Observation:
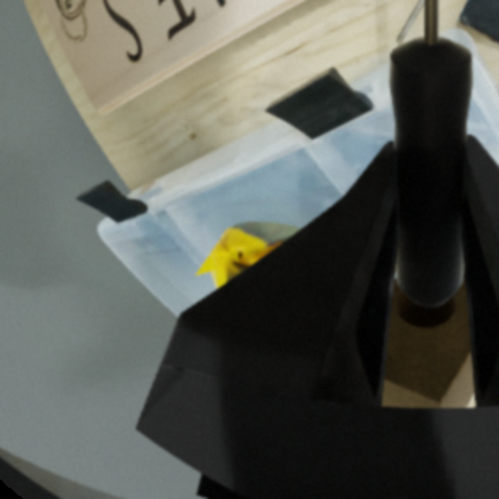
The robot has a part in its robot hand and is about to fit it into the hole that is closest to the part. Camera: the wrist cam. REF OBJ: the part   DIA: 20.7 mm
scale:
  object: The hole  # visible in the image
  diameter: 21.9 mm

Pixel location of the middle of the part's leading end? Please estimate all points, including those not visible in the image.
(429, 290)
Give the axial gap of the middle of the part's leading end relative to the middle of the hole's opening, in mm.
23 mm
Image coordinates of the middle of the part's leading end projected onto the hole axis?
(424, 267)
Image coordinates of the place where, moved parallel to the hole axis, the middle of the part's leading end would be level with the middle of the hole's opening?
(430, 327)
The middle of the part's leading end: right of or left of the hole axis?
Right
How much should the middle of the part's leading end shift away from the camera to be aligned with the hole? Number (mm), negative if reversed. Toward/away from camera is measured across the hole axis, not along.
+11
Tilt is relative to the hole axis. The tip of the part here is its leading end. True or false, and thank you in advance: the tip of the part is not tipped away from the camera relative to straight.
False
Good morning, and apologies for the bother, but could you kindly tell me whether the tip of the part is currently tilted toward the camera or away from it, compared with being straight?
Away
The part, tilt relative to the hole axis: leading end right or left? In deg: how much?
Left, 1.1°
